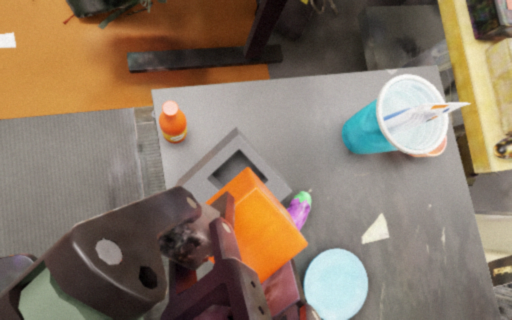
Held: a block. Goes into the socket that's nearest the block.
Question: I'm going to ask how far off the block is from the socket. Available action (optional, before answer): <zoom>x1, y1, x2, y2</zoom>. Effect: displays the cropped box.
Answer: <zoom>110, 70, 350, 310</zoom>
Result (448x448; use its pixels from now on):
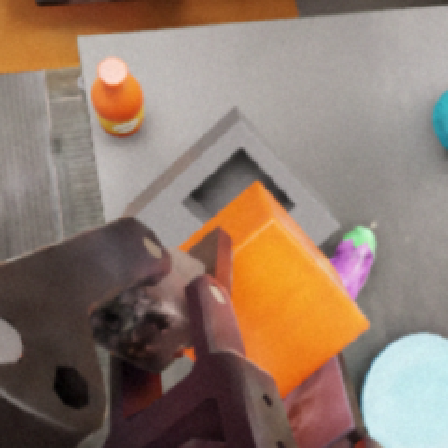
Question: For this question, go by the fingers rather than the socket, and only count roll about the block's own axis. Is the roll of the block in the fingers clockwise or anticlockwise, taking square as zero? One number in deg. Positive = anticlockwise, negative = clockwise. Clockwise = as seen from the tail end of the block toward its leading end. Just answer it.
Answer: -1
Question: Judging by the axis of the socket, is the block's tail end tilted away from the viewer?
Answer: No
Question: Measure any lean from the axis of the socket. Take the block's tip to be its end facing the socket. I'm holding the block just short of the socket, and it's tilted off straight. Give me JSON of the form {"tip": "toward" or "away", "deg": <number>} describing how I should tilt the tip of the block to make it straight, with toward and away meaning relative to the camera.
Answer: {"tip": "toward", "deg": 3}
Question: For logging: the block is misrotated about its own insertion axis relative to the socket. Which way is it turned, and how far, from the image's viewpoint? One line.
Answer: clockwise 2 degrees
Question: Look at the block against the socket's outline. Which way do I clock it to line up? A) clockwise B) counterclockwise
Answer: B
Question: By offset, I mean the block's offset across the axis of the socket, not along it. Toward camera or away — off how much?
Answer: 15 mm toward the camera.
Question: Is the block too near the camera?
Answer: Yes
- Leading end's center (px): (251, 264)
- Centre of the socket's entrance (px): (239, 203)
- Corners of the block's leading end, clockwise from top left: (160, 260), (257, 178), (337, 268), (245, 345)
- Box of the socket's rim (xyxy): [180, 146, 296, 257]
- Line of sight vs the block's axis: 23 degrees
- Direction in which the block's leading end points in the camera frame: [-0.12, -0.22, 0.97]
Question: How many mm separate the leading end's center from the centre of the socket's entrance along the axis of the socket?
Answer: Unclear from this far: roughly 96 to 129 mm. A closer look would settle it.
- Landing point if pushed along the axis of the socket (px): (236, 178)
